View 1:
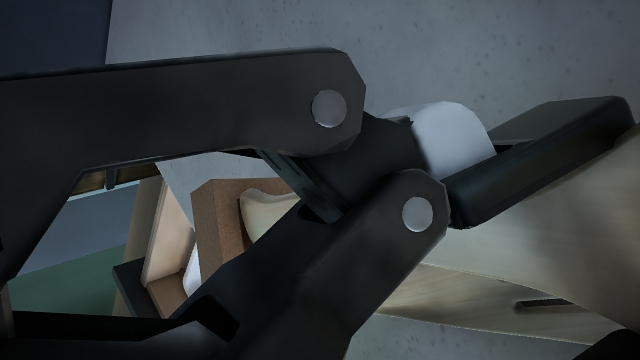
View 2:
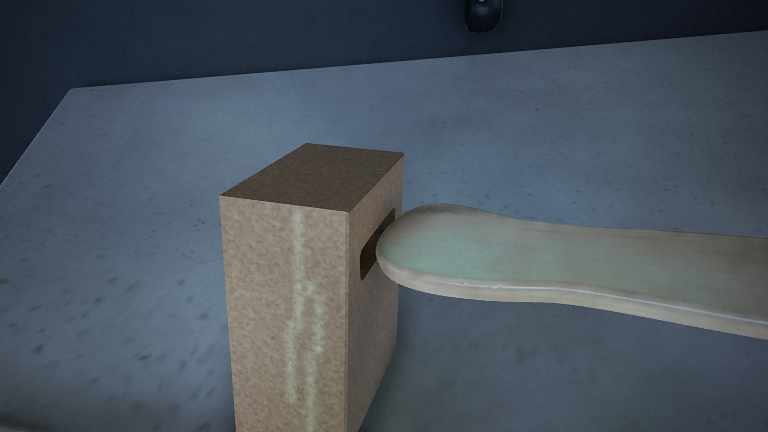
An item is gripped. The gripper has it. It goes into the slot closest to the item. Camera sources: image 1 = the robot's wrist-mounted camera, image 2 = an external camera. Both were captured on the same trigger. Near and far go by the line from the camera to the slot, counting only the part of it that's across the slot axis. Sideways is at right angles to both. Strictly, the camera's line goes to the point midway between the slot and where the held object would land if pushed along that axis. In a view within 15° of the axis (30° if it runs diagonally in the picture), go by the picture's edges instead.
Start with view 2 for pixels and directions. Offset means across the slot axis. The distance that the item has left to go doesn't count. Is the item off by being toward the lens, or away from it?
Away from the lens, 2.6 mm.
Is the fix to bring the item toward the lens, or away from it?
Toward the lens, 2.6 mm.
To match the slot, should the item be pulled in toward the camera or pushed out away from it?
Pulled in
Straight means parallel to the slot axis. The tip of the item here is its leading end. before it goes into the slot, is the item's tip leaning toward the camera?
no
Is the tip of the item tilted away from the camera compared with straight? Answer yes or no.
yes
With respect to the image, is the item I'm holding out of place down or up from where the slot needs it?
up
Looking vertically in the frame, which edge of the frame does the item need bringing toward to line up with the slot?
The bottom edge
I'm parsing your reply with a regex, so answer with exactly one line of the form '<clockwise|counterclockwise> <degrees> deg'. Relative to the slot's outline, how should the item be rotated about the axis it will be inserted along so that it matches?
clockwise 14.5 deg
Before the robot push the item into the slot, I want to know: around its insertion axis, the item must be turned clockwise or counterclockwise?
Clockwise
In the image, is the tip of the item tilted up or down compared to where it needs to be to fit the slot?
down
